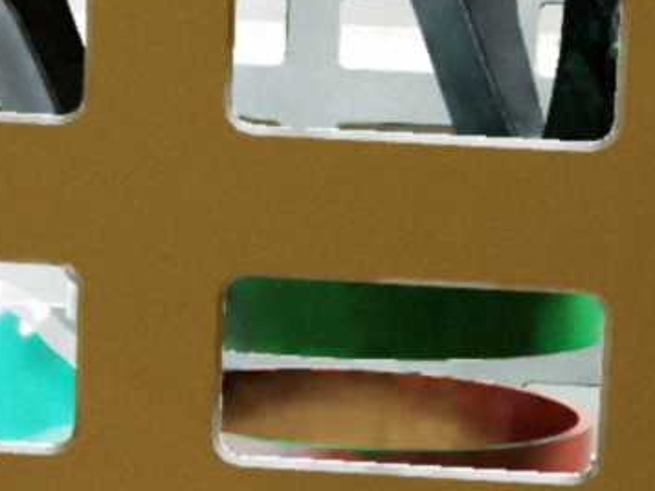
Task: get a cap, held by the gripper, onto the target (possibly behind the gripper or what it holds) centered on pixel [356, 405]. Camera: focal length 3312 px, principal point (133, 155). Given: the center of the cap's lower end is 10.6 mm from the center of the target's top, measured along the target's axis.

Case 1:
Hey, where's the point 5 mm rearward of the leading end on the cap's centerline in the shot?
(336, 283)

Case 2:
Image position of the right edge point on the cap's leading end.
(605, 334)

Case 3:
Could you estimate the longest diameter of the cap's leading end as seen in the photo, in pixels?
539

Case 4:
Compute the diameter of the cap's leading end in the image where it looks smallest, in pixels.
68

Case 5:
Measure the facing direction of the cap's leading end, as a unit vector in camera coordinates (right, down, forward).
[-0.03, 1.00, 0.08]

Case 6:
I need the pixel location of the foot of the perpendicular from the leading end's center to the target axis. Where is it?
(360, 322)

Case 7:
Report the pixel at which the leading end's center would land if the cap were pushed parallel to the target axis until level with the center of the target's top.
(331, 406)

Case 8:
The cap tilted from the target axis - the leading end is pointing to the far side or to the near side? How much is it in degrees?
1° to the near side

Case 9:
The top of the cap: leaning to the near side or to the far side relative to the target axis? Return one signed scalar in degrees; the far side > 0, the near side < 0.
+1

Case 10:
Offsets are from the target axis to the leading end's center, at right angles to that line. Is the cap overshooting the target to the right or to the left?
left

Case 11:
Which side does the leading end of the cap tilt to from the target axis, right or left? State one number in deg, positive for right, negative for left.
0
